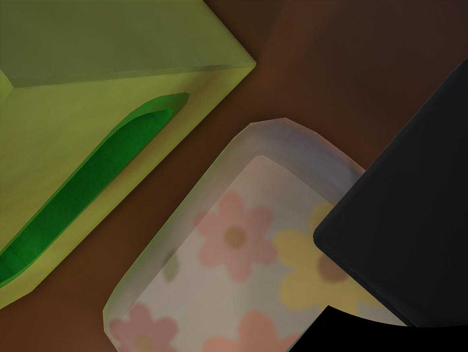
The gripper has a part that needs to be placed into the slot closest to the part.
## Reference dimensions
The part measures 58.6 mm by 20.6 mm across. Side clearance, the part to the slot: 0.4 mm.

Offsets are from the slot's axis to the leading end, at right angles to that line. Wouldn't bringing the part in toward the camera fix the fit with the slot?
No
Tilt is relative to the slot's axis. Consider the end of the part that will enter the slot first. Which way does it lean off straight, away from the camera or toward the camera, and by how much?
Away from the camera, 6°
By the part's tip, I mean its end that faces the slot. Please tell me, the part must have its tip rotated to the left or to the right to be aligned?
To the right.
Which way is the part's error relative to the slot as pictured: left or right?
Right
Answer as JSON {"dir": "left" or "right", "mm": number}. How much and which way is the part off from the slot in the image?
{"dir": "right", "mm": 16.5}
